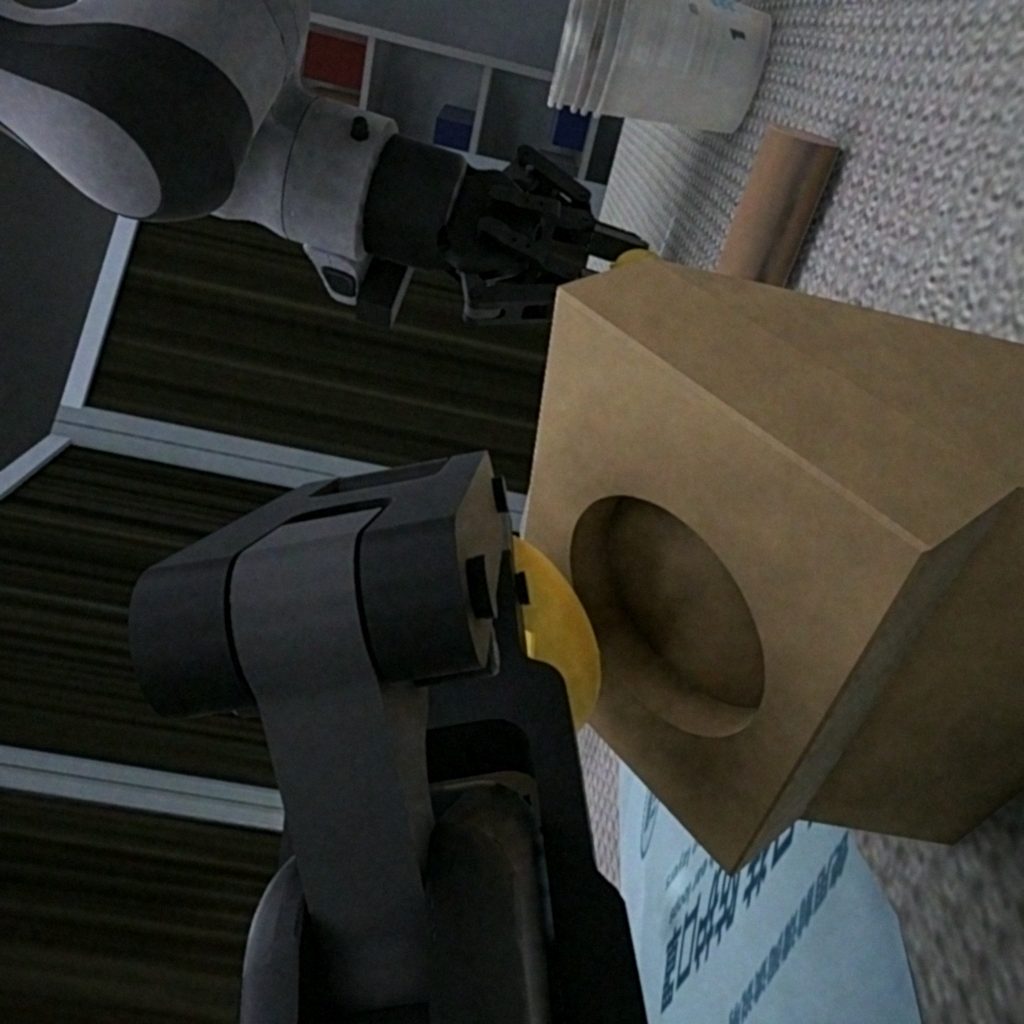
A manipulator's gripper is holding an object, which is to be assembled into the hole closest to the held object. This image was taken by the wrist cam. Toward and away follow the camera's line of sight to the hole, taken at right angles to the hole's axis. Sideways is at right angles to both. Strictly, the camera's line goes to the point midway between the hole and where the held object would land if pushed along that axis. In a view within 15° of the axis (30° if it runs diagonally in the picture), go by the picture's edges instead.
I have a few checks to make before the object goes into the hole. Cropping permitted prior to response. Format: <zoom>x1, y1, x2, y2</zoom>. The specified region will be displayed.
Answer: <zoom>260, 340, 830, 910</zoom>
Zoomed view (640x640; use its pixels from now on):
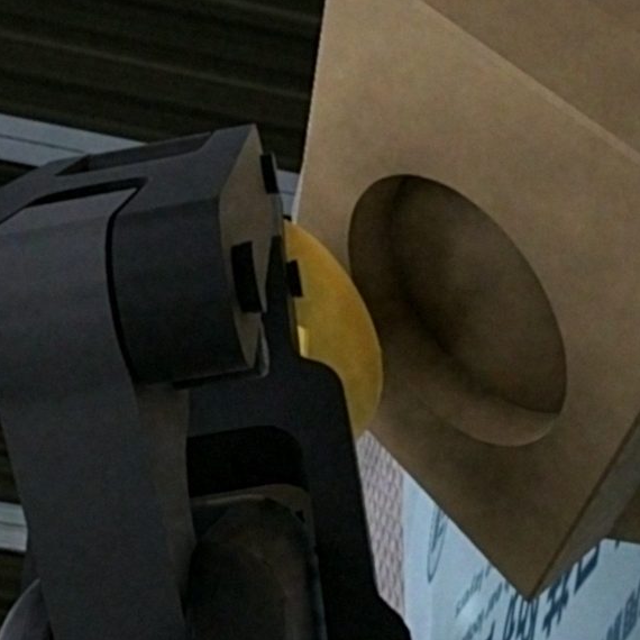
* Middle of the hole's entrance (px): (445, 312)
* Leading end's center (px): (318, 311)
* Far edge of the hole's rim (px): (379, 346)
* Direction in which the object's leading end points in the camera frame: [0.79, -0.38, 0.48]
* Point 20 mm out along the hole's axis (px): (353, 369)
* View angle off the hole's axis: 55.6°
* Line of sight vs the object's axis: 62.6°
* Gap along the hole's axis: 0.008 m
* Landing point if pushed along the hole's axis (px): (353, 291)

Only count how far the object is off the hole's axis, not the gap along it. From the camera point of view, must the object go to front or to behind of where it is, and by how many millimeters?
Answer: To front, 22 mm

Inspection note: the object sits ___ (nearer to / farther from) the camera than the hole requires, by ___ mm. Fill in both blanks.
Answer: Farther from, 22 mm
